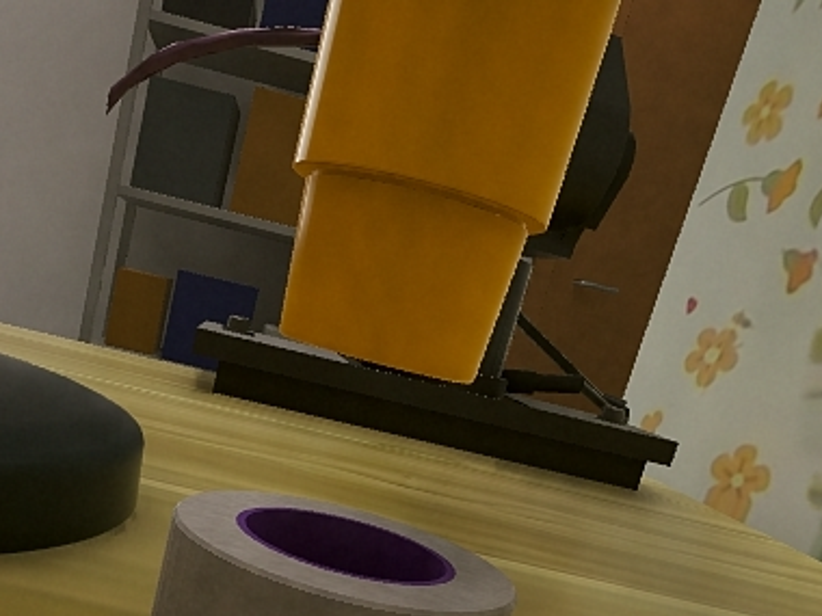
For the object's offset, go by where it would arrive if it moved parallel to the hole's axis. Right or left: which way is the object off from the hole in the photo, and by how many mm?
Left, 2.2 mm
